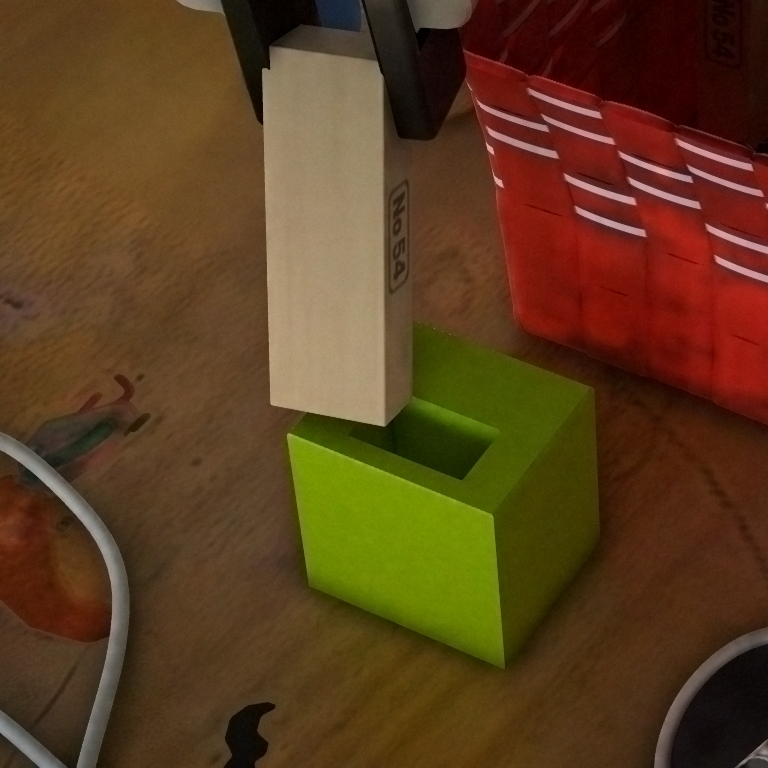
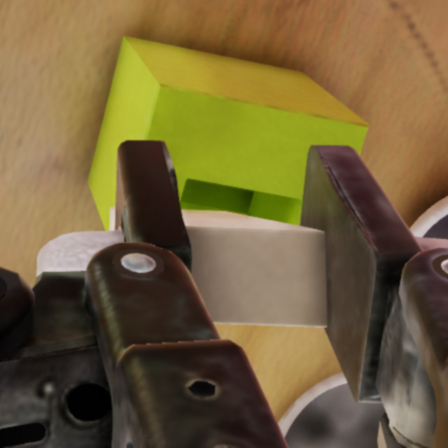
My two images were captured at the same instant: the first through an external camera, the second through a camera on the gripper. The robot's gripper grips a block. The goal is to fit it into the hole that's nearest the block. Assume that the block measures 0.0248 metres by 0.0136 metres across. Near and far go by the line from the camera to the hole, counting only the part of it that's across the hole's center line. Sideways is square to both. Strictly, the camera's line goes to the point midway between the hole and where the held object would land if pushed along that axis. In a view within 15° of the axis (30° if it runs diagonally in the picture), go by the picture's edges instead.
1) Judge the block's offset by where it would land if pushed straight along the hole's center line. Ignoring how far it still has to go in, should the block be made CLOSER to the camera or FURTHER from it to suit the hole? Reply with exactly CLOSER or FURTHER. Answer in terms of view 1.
CLOSER

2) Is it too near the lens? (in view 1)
No

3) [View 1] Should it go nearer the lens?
Yes

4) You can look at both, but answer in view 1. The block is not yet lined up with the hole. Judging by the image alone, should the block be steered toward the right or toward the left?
Toward the right

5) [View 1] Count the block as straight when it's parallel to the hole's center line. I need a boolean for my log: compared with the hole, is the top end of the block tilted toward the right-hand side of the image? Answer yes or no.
yes

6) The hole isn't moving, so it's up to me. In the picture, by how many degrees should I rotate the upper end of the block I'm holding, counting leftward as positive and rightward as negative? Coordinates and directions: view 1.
5°

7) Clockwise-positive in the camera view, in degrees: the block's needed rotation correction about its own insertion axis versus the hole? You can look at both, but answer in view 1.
9°

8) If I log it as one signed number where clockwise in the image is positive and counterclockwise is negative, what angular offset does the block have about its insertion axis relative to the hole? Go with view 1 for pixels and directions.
-9°

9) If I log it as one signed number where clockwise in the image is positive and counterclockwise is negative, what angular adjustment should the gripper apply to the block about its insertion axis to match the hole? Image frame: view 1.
9°

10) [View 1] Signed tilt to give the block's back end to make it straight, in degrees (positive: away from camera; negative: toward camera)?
-19°
